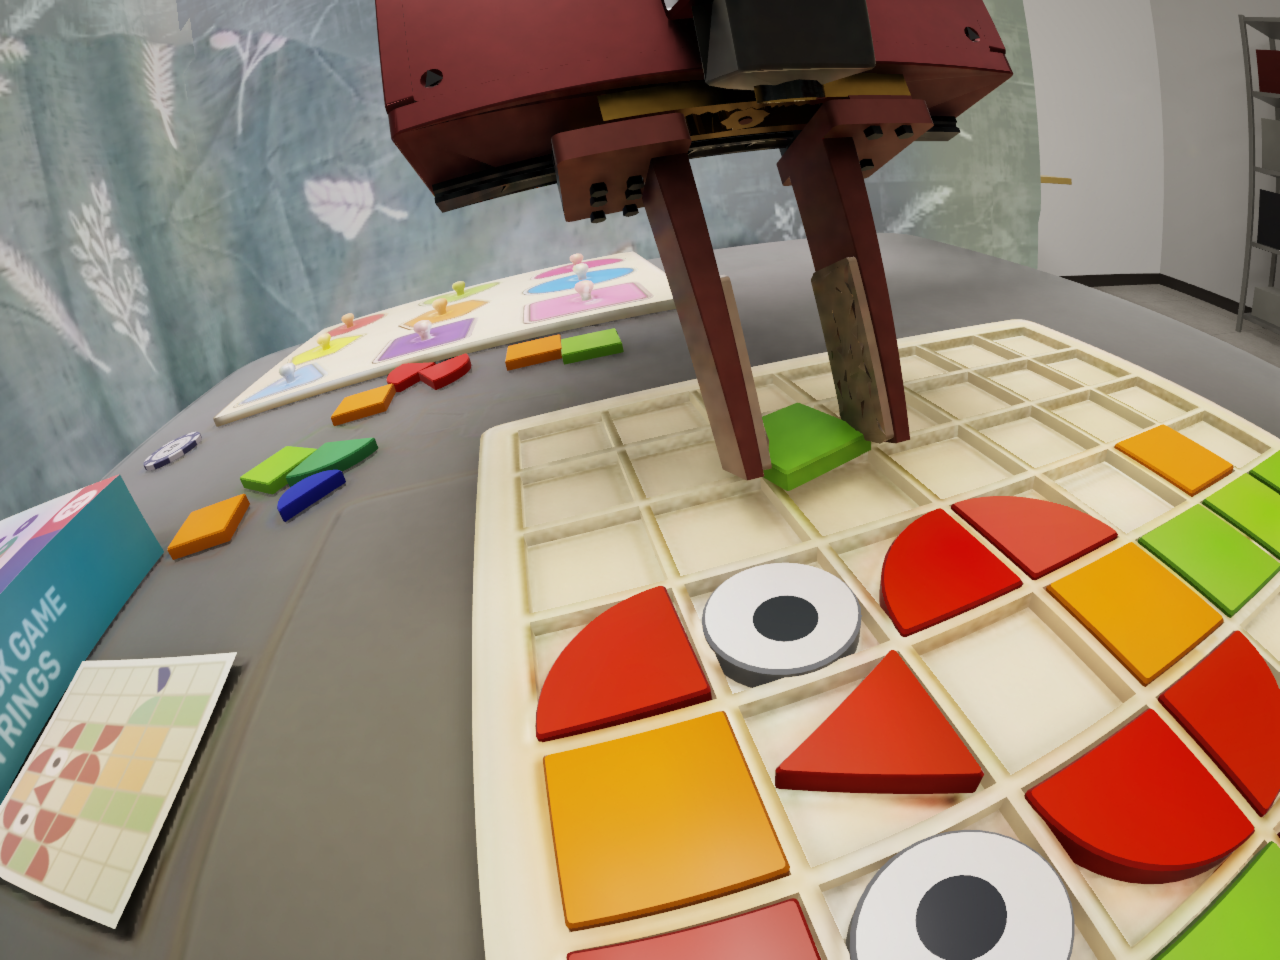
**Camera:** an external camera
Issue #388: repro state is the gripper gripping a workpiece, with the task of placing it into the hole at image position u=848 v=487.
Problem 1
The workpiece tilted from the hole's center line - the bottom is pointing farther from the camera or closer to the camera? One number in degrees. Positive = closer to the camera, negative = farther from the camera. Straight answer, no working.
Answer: 0
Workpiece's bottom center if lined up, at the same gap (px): [848, 480]
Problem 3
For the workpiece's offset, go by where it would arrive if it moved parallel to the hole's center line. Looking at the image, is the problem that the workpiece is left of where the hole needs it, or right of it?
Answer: It's left of it.
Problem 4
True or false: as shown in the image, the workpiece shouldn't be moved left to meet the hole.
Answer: True
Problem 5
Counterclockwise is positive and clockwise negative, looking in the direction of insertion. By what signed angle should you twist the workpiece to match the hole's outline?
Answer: -16°
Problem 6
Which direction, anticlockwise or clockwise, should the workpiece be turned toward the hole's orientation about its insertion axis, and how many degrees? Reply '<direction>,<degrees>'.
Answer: clockwise,16
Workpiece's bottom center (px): [794, 450]
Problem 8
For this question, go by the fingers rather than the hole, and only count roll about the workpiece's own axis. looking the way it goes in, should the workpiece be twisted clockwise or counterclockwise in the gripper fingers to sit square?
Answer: clockwise
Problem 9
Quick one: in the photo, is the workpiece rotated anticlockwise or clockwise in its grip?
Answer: It's rotated anticlockwise in its grip.
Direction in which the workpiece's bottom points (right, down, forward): [0.18, 0.86, 0.48]
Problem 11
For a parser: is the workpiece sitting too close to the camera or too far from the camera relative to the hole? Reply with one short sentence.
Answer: It is too far from the camera.
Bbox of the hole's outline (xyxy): [769, 447, 933, 537]
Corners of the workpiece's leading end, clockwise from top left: [718, 451], [799, 417], [872, 449], [787, 491]
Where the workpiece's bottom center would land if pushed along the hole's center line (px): [794, 456]
